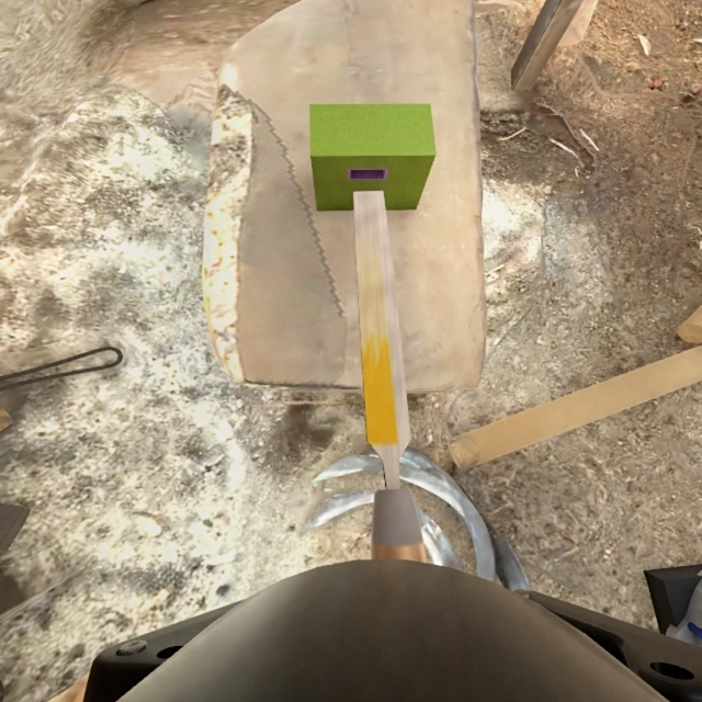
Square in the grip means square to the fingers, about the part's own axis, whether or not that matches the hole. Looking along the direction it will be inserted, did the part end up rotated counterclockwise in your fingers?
No
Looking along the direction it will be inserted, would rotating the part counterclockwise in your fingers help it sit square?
Yes
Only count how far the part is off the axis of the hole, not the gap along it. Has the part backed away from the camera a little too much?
No
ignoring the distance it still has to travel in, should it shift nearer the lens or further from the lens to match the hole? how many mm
further from the lens, 8 mm
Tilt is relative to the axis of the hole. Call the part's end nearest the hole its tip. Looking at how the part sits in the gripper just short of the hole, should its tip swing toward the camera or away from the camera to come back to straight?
Its tip should swing 9.8° toward the camera.
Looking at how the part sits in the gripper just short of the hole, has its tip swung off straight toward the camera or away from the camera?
Its tip has swung 9.8° away from the camera.
